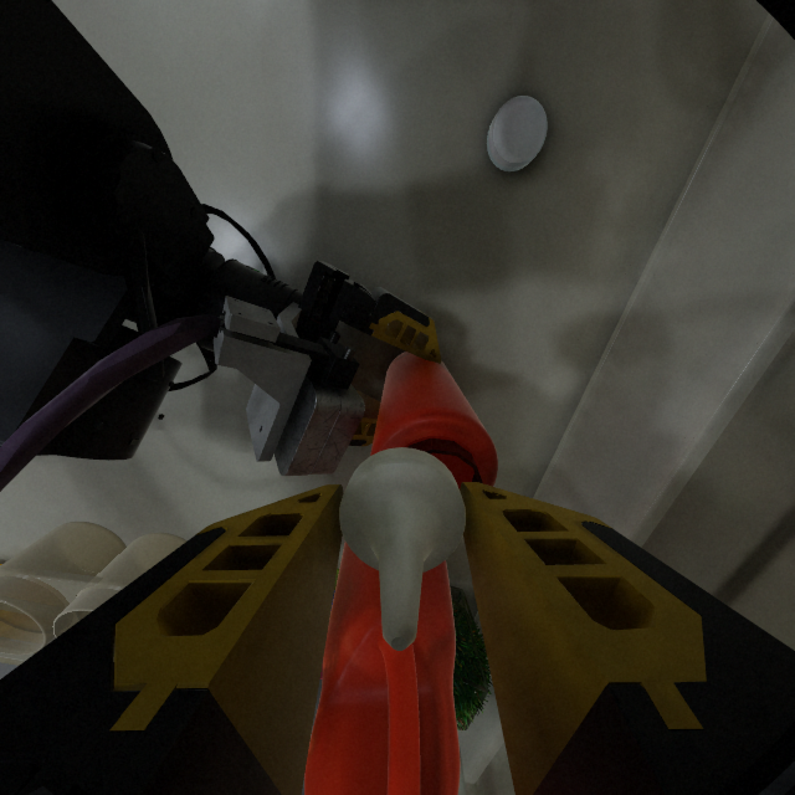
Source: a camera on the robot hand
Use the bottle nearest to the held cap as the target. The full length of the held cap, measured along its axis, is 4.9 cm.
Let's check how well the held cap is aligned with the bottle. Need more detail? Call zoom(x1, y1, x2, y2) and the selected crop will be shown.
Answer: zoom(200, 410, 550, 760)
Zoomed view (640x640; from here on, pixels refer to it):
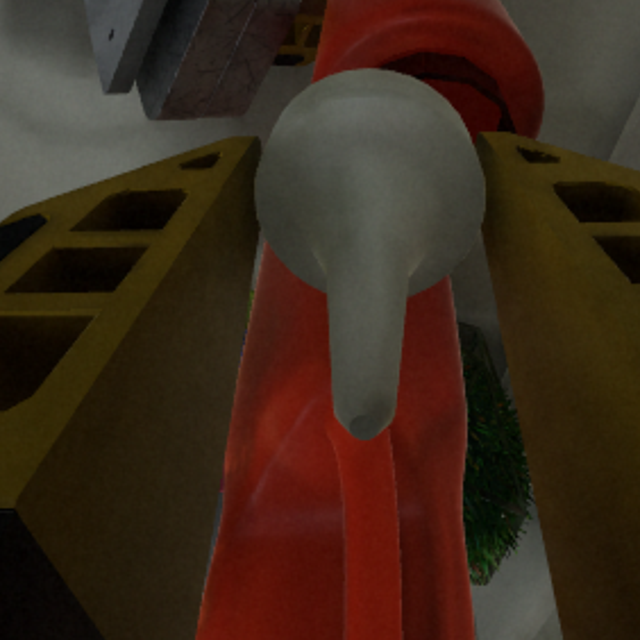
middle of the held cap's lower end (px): (370,165)
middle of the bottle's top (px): (432,147)
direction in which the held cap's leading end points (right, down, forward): [0.03, -0.16, 0.99]
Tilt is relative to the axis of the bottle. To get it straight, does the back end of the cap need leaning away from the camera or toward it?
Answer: Away from the camera
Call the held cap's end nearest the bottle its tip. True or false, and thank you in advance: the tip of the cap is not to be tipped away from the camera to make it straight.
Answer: True
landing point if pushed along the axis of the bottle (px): (369,147)
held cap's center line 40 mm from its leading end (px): (365,343)
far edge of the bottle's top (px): (437,212)
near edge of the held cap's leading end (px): (359,66)
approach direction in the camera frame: [0.01, -0.34, 0.94]
